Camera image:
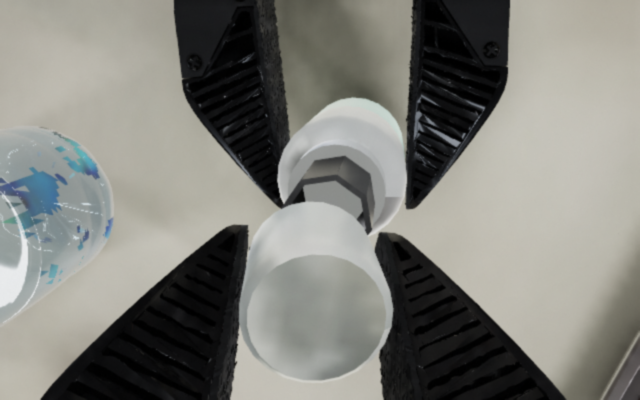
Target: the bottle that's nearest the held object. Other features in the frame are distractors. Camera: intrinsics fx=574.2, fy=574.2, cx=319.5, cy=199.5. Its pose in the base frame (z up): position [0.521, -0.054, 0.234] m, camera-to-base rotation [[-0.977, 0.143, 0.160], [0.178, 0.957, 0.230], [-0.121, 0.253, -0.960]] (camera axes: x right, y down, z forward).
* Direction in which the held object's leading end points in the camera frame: [-0.05, -0.28, 0.96]
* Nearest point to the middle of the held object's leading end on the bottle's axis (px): [319, 235]
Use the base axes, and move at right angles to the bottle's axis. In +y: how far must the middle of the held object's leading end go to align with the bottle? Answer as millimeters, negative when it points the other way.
-6
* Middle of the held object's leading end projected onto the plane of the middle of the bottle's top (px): [318, 242]
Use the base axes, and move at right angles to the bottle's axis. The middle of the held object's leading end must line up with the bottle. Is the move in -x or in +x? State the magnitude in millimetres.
-x, 3 mm
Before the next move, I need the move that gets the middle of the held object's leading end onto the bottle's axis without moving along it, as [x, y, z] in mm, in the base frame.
[-2.9, -5.6, 0.0]
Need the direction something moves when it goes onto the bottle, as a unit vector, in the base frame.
[0.00, 0.00, -1.00]
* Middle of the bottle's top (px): [326, 218]
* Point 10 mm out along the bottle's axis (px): [321, 231]
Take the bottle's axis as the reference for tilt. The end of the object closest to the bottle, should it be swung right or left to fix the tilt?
It should be swung right.
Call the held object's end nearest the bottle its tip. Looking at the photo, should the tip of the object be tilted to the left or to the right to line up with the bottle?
To the right.
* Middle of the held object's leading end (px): [311, 261]
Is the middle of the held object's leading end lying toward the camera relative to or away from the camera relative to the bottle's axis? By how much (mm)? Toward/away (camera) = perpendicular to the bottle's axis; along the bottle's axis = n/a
Away, 6 mm
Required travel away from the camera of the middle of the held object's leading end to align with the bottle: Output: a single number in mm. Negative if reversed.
-6
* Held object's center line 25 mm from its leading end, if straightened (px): [291, 312]
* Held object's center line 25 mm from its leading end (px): [316, 315]
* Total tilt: 10°
